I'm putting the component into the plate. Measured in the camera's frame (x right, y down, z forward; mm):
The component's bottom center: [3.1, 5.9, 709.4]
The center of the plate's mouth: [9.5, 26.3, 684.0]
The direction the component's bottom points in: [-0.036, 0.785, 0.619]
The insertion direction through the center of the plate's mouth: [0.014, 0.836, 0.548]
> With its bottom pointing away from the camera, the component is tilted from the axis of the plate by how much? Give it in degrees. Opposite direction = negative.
+5.0

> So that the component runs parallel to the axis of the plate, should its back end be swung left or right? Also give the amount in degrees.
Left, 2.9°

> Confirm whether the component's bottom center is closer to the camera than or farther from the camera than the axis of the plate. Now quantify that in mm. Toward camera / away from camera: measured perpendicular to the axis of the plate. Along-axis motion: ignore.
Farther, 32.4 mm

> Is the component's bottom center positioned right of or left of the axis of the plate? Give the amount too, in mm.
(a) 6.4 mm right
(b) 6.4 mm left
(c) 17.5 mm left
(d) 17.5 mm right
b
